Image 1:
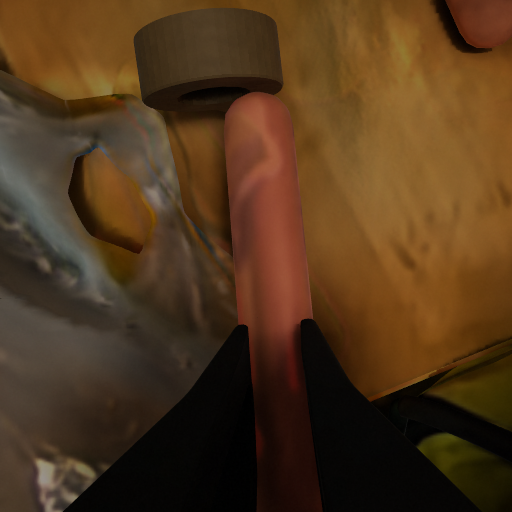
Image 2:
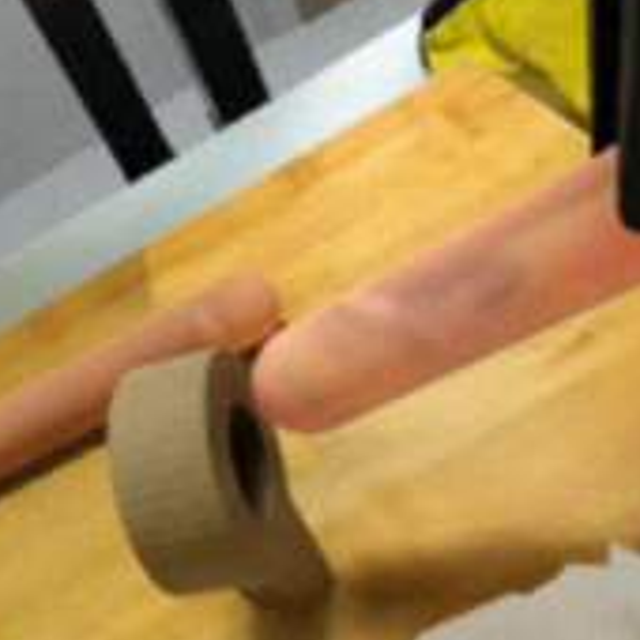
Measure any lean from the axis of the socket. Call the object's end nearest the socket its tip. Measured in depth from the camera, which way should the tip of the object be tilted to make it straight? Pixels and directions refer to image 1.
Toward the camera
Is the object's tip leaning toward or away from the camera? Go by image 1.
It's leaning away from the camera.
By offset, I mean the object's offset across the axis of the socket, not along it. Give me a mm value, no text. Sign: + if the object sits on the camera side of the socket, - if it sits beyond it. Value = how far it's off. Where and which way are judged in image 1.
3.2
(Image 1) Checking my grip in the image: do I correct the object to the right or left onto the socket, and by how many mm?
Left, 11.3 mm
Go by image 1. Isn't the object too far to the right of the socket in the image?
Yes
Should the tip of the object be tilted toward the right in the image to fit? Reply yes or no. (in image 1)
no
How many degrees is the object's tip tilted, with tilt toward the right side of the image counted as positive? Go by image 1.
2°
